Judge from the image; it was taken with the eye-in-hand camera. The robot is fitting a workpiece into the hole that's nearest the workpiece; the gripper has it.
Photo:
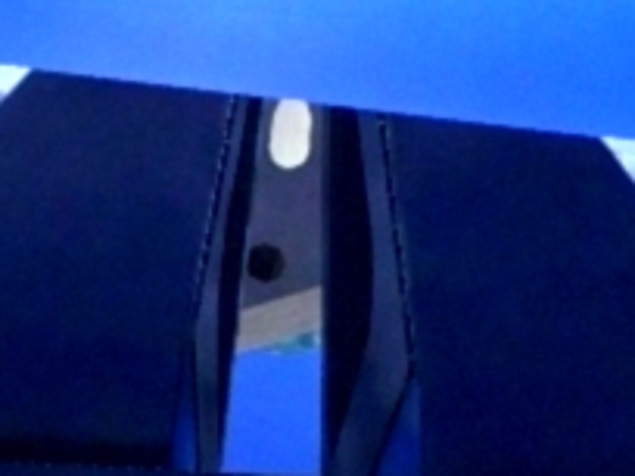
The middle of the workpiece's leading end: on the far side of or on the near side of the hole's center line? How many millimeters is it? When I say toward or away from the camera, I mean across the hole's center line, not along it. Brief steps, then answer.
Leading end at (288, 161), hole at (265, 262)
Gap along the axis ≈ 27.6 mm
Pushed straight in, it lands at (258, 249)
Its miss has a component of 10.3 px to the far side
Scale that way ≈ 6.7 px/mm
Offset = 10.3 / 6.7 = 1.5 mm
Final answer: Far side, 1.5 mm

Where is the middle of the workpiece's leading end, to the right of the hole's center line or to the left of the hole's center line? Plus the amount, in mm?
Left, 1.4 mm

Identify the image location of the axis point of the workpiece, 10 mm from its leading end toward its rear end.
(291, 120)

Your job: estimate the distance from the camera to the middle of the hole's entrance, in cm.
19.1 cm

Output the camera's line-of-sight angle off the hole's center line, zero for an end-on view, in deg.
24 degrees

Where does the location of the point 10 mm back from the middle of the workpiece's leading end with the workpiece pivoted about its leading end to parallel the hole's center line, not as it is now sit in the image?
(300, 124)

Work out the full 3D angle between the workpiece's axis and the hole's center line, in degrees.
7 degrees
